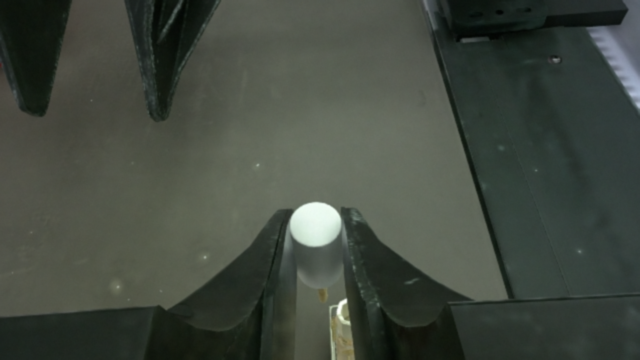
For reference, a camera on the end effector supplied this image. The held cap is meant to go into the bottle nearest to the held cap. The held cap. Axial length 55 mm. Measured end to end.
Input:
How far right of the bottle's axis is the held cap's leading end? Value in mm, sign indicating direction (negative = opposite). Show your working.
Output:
Lower end at (323, 299), bottle at (351, 311)
Gap along the axis ≈ 2.8 mm
Pushed straight in, it lands at (323, 302)
Its miss has a component of 26.5 px left
Scale that way ≈ 2.64 px/mm
Offset = 26.5 / 2.64 = 10.0 mm
=> -10.0

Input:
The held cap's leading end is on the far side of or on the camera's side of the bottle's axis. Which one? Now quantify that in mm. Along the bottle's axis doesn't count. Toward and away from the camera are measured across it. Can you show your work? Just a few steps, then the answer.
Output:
Lower end at (323, 299), bottle at (351, 311)
Gap along the axis ≈ 2.8 mm
Pushed straight in, it lands at (323, 302)
Its miss has a component of 11.0 px away from the camera
Scale that way ≈ 2.56 px/mm
Offset = 11.0 / 2.56 = 4.3 mm
=> 4.3 mm to the far side

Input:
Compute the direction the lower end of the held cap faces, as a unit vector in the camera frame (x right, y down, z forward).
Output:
[0.05, 0.60, 0.80]
